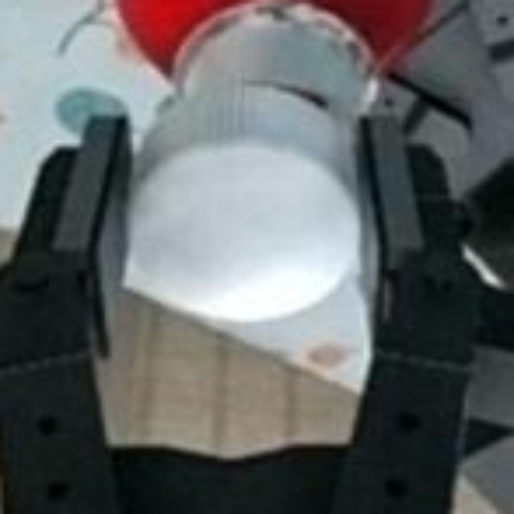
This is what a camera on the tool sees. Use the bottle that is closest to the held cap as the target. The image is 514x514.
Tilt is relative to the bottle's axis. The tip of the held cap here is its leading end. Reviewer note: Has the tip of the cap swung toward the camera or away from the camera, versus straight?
The tip has swung 9° away from the camera.
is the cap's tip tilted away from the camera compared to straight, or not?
yes
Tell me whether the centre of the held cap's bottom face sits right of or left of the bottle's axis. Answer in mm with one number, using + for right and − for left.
-5.2
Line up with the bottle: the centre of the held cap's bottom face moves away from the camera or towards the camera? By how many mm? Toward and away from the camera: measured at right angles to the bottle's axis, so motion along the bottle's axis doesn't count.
0.6 mm towards
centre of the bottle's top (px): (274, 145)
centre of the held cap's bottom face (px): (245, 177)
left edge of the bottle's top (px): (184, 144)
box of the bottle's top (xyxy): [186, 80, 361, 205]
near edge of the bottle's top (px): (275, 79)
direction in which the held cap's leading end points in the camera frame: [-0.02, -0.52, 0.85]
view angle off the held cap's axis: 38°
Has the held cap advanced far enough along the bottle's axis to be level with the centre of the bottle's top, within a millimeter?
no
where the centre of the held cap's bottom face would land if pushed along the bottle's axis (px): (246, 147)
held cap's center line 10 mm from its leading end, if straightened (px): (244, 218)
